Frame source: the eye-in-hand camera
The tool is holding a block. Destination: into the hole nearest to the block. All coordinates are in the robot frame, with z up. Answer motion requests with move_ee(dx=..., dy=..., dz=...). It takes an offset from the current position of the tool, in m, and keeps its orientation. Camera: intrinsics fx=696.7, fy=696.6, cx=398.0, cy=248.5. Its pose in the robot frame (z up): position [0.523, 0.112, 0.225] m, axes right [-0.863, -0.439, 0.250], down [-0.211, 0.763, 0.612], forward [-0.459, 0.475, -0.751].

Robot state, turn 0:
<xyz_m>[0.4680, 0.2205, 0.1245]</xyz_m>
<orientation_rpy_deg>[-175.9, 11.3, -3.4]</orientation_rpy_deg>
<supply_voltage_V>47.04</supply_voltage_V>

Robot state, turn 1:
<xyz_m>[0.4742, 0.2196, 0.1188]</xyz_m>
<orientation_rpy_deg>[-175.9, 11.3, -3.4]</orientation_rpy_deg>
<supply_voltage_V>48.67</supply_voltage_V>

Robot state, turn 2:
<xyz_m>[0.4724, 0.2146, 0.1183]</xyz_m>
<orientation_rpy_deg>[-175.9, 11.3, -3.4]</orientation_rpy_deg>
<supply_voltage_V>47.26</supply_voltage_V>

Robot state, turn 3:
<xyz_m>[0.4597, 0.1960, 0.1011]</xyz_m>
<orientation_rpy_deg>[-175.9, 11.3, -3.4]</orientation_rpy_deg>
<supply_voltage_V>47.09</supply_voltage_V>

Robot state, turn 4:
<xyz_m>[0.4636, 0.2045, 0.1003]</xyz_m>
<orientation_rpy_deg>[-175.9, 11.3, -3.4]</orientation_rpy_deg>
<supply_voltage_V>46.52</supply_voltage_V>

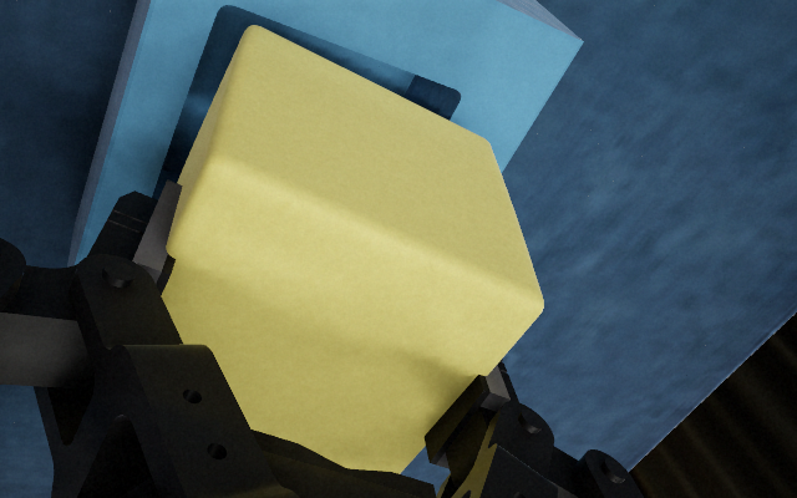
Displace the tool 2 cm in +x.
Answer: move_ee(dx=0.0200, dy=0.0000, dz=0.0000)

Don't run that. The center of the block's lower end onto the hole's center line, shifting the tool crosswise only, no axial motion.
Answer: move_ee(dx=0.0040, dy=-0.0013, dz=0.0000)
